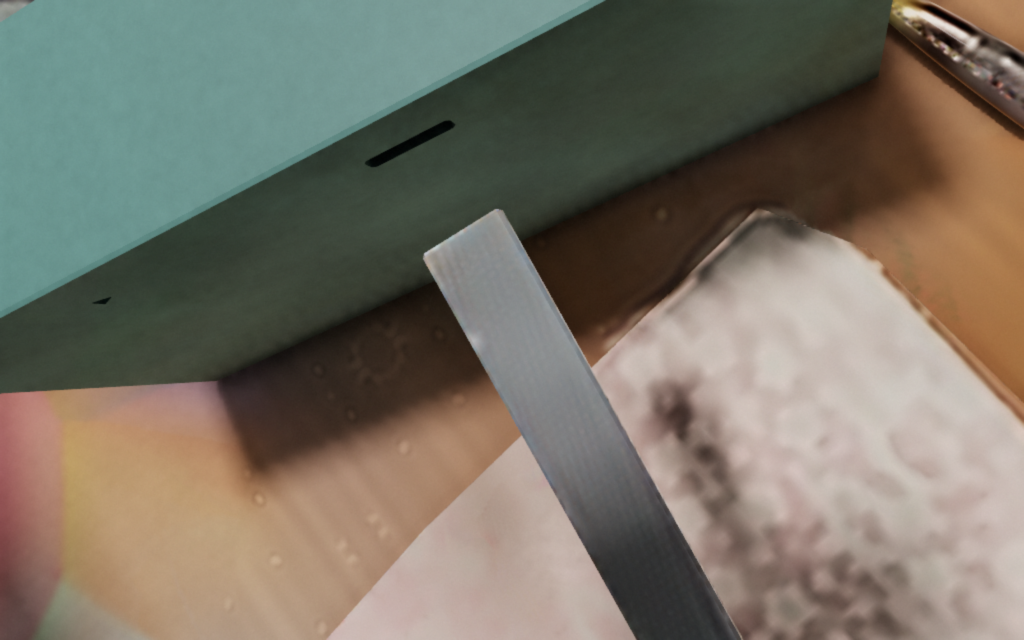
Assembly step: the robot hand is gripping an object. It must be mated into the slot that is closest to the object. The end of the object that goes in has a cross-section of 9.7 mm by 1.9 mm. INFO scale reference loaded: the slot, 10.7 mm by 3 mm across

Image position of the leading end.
[460, 230]
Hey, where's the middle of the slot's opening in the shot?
[409, 144]
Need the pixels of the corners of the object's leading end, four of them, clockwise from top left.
[418, 254], [498, 206], [502, 206], [424, 253]
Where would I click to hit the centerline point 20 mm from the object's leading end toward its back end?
[557, 402]
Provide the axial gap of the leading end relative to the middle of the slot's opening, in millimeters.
11.7 mm
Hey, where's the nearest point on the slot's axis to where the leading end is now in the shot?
[447, 244]
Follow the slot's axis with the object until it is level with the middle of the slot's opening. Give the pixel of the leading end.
[420, 127]
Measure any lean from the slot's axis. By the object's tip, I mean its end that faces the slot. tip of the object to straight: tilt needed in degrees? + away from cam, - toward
+8°
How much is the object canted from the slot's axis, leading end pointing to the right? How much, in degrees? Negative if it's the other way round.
-8
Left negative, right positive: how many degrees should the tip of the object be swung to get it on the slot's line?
8°
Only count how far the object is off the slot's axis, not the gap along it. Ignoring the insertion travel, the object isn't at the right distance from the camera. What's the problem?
It's too close to the camera.
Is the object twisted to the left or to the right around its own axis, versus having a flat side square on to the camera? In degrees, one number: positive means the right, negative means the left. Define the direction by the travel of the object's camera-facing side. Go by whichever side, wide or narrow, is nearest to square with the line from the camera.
-15
